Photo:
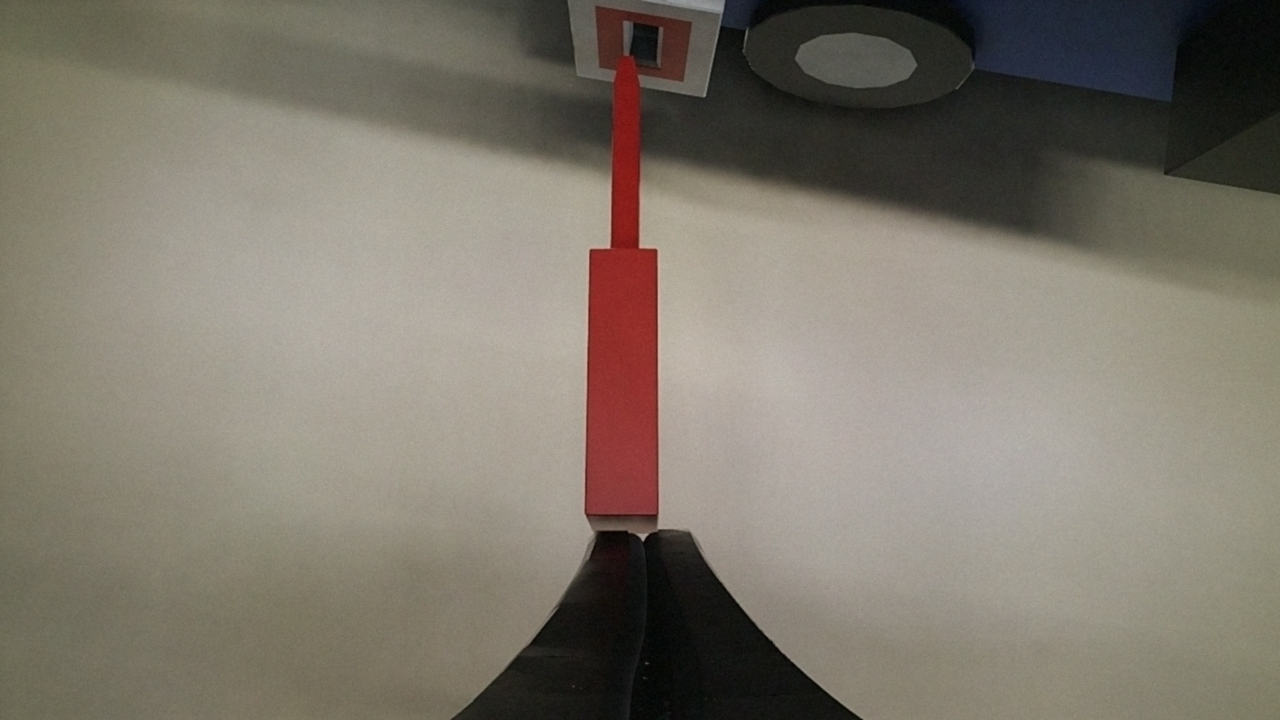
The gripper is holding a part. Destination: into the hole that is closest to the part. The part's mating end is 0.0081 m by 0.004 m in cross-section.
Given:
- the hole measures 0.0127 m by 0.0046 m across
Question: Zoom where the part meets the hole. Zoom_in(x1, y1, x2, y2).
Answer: zoom_in(490, 0, 760, 270)
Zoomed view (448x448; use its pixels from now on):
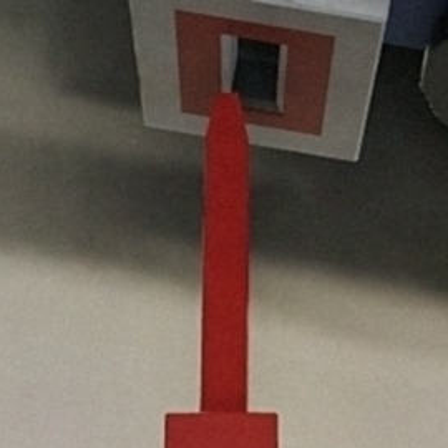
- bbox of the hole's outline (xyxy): [225, 37, 282, 110]
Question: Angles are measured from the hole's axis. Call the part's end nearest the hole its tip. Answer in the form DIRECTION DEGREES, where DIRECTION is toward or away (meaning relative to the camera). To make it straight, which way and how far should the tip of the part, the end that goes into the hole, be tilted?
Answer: toward 11.8
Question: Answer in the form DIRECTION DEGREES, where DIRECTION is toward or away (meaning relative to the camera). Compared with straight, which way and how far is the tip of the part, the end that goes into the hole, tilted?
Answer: away 11.8
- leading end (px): [227, 109]
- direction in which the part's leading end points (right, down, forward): [0.00, -0.96, 0.30]
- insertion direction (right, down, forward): [0.17, -0.98, 0.11]
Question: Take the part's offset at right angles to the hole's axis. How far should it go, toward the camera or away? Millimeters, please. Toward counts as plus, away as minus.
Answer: +3.8 mm
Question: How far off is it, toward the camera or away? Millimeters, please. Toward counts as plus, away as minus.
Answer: -3.8 mm
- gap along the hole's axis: 2.0 mm
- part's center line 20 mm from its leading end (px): [226, 300]
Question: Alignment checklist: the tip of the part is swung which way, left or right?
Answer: left
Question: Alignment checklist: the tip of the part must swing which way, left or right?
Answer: right
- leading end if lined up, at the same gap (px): [249, 96]
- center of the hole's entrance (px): [252, 75]
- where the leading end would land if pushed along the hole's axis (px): [231, 88]
